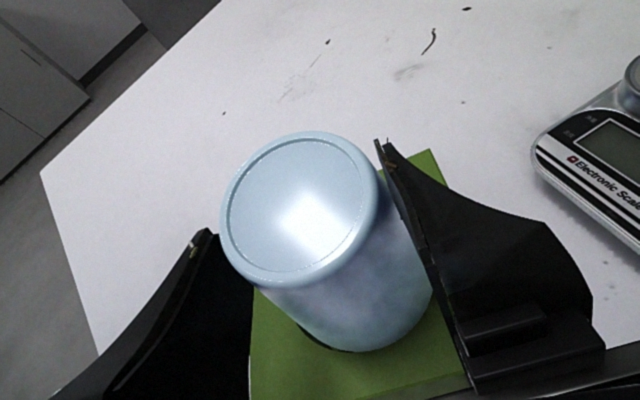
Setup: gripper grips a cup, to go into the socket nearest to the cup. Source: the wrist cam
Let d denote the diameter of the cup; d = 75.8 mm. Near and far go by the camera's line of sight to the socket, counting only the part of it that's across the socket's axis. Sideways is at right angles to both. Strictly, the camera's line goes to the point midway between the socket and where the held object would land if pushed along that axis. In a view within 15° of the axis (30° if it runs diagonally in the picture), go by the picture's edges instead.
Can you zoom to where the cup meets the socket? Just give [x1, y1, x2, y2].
[240, 80, 560, 400]
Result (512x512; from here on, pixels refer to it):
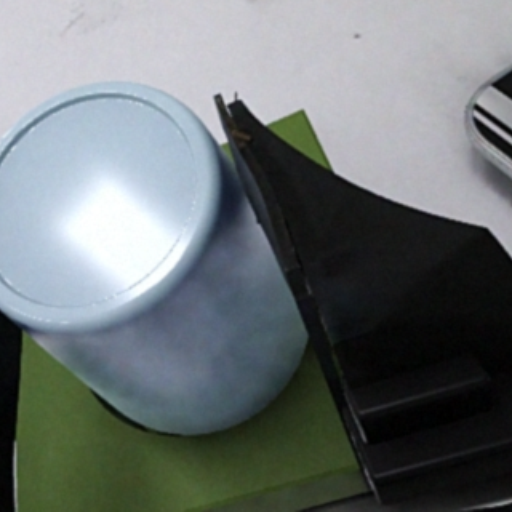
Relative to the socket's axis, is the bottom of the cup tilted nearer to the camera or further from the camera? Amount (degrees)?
11° further
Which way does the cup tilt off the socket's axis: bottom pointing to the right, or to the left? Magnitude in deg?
0°
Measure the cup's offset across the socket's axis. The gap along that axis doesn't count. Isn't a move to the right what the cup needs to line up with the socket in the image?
No
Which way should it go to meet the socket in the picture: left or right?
Left
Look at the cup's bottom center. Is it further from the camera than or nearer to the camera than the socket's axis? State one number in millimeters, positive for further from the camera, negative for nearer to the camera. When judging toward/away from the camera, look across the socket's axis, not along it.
-6
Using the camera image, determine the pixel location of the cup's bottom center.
[186, 304]
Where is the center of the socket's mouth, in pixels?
[181, 305]
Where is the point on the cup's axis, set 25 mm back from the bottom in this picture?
[163, 279]
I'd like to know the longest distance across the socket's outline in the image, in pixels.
250
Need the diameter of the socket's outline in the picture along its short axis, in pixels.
216
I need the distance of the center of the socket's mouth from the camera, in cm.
20.2 cm
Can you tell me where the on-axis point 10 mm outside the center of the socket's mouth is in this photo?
[169, 292]
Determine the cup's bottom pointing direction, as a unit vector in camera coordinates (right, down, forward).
[0.34, 0.43, 0.84]
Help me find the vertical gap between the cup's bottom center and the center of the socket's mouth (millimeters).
7
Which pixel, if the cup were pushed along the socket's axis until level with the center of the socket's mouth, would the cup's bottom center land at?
[194, 313]
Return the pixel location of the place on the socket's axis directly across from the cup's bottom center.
[173, 295]
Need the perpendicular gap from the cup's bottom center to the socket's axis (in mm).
6
